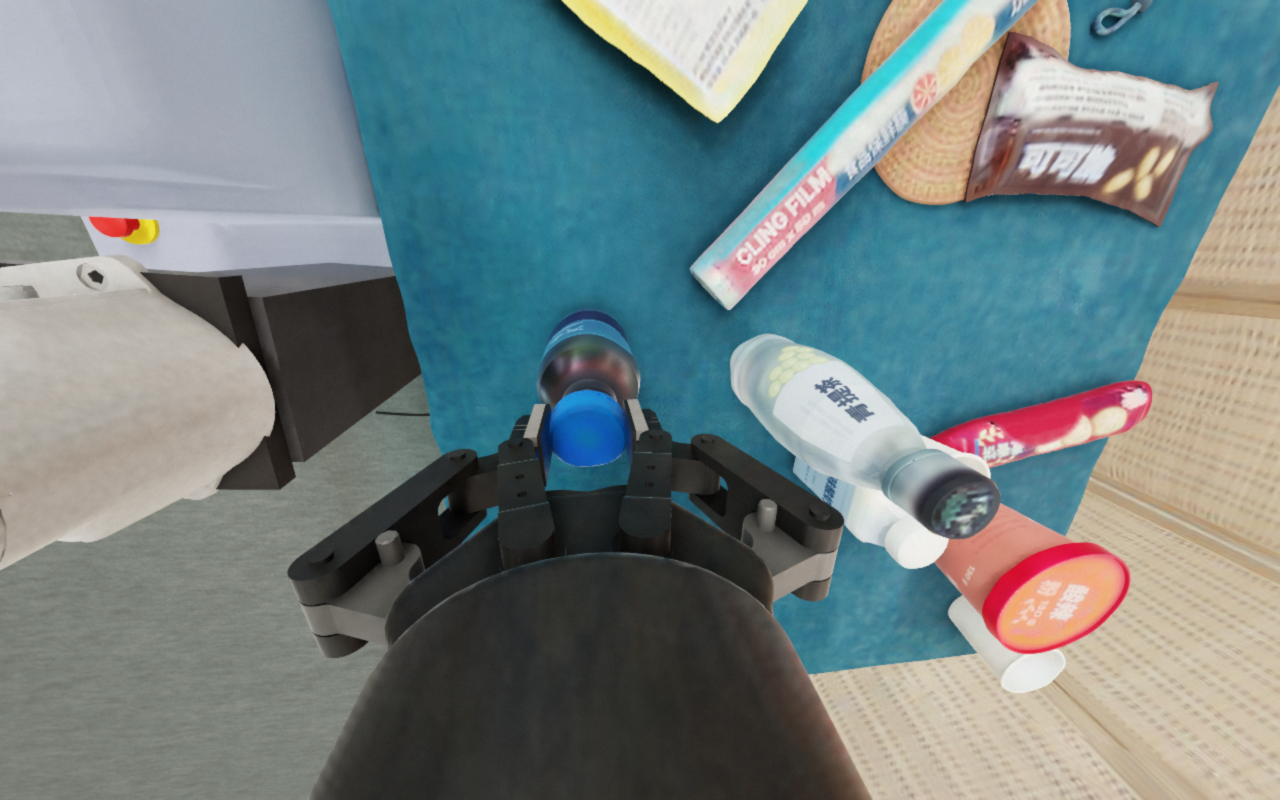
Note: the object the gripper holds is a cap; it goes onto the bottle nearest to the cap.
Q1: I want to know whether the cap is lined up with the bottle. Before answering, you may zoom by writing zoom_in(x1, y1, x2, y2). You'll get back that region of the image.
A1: zoom_in(540, 360, 680, 500)
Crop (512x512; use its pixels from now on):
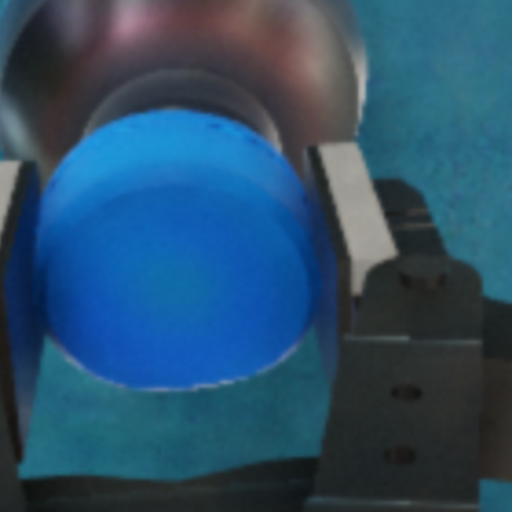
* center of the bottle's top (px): (179, 198)
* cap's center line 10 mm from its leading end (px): (176, 273)
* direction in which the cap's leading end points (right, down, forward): [-0.11, -0.47, 0.88]
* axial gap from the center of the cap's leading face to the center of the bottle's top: 14.7 mm
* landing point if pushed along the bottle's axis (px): (177, 184)
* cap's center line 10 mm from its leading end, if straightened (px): (175, 265)
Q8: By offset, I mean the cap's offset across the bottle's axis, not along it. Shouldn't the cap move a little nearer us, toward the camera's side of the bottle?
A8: No
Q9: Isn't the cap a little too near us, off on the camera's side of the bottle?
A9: Yes
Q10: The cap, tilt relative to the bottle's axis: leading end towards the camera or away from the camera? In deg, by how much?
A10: 7 degrees towards
